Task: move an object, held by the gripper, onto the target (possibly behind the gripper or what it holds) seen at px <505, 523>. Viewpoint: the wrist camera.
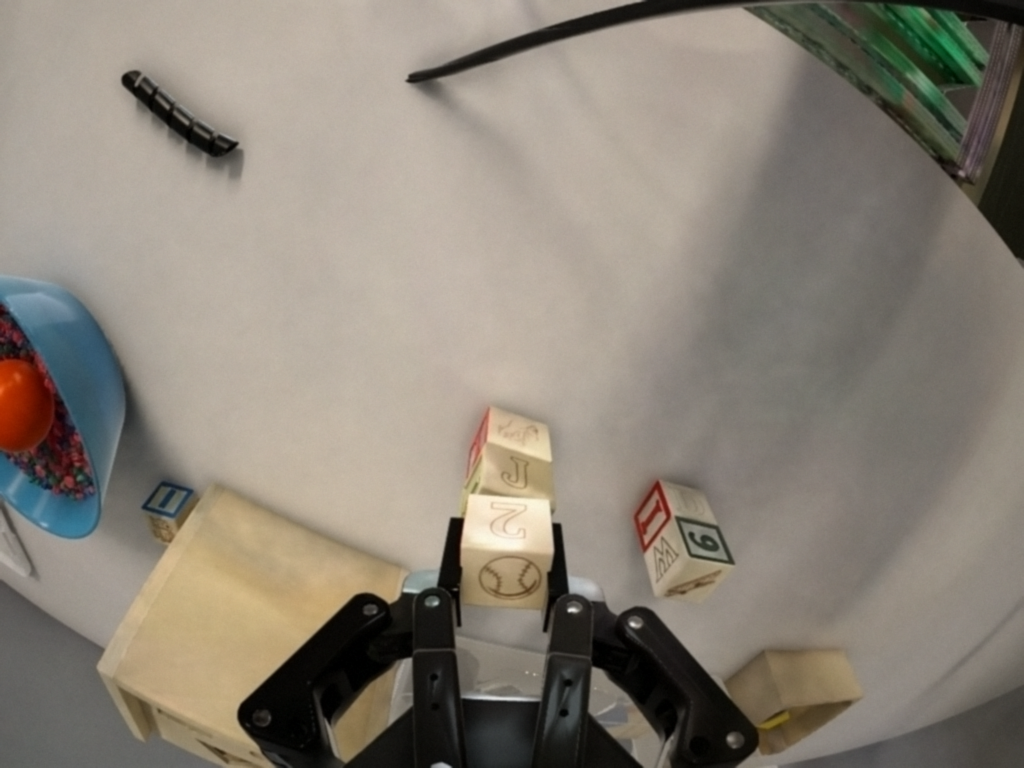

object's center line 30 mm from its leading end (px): [504, 580]
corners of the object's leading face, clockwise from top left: [468, 492], [549, 498], [540, 557], [466, 551]
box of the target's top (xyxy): [455, 485, 557, 556]
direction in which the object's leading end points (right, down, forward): [0.01, -0.37, 0.93]
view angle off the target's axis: 44°
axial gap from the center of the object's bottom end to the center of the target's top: 3.9 mm
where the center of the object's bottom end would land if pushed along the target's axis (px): [506, 519]
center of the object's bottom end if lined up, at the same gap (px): [505, 530]
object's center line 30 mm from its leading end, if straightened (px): [505, 586]
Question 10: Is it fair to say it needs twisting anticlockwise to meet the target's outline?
No
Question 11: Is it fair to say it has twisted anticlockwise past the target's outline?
Yes
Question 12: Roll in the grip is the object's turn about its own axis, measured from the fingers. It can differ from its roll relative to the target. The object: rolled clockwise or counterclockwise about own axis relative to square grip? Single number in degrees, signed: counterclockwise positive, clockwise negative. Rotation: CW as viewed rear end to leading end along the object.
-2
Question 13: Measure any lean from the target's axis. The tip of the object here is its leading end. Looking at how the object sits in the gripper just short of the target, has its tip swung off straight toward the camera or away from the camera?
Its tip has swung 6° away from the camera.
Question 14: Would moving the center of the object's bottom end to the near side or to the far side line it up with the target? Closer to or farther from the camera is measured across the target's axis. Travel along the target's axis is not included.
far side
